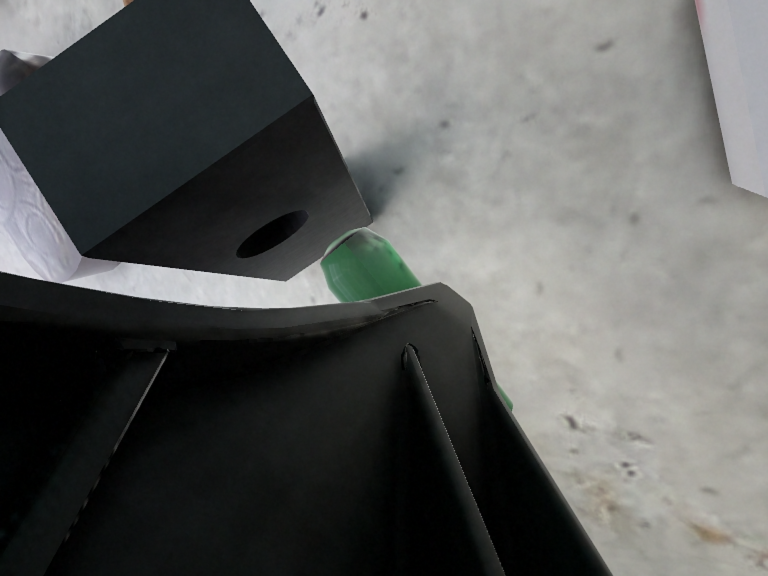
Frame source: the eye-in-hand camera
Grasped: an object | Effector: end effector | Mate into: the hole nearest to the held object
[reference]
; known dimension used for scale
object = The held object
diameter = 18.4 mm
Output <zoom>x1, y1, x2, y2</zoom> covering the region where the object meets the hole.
<zoom>190, 70, 440, 320</zoom>
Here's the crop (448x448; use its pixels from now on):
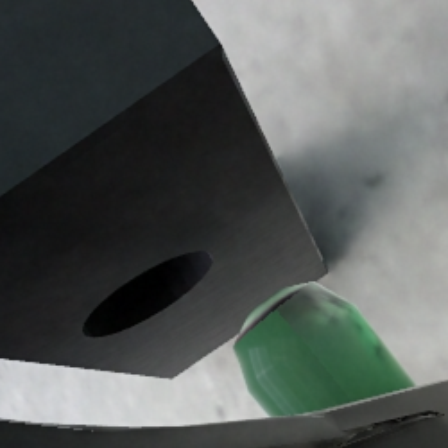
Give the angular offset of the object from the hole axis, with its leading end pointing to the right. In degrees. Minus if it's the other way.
-6
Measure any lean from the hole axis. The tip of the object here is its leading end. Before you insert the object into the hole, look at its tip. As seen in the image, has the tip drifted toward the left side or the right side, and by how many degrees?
The left side, 6 degrees
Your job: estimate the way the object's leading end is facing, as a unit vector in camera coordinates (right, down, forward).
[-0.63, -0.78, -0.08]
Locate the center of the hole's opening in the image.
(149, 295)
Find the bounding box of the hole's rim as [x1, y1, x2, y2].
[82, 251, 213, 337]
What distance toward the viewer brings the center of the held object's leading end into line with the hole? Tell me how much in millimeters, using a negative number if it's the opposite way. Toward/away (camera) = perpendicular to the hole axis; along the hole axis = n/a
-1.3
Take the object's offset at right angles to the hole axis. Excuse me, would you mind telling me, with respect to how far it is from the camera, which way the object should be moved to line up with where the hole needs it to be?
Farther from the camera
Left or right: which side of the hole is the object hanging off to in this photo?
right
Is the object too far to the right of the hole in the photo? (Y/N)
Y
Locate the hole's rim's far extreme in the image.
(163, 309)
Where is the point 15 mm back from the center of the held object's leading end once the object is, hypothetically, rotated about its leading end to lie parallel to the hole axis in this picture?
(326, 396)
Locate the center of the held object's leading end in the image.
(264, 303)
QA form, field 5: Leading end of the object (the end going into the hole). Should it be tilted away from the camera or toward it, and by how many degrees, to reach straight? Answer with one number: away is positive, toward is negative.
7°
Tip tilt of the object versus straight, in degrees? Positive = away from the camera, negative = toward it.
-7°
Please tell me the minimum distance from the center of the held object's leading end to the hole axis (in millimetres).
12.2 mm
